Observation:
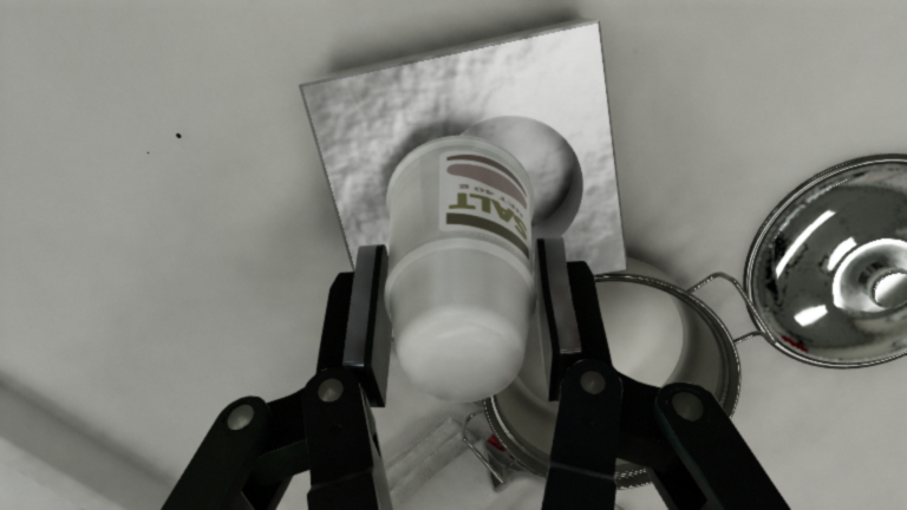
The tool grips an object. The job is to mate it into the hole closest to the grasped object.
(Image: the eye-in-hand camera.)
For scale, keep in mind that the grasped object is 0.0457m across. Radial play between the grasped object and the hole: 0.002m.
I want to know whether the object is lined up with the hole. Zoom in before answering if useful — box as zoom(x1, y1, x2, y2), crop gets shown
zoom(240, 0, 730, 490)
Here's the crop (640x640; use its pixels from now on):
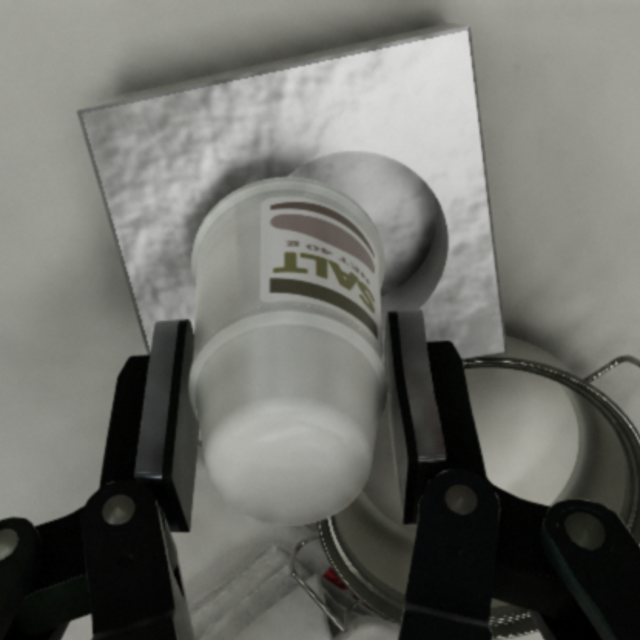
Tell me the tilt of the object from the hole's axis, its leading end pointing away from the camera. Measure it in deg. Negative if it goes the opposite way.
-13
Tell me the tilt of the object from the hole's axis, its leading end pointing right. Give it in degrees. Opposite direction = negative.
-3
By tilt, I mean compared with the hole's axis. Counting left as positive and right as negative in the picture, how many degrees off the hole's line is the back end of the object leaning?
-3°
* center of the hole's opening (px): (351, 247)
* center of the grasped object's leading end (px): (287, 265)
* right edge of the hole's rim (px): (447, 253)
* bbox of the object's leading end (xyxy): [192, 176, 384, 342]
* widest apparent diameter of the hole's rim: 192 px
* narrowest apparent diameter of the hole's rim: 183 px
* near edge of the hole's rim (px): (359, 151)
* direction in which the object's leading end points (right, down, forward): [0.02, -0.57, 0.82]
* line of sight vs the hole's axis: 16°
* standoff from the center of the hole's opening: 19.8 mm
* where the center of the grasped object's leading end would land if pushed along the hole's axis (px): (292, 242)
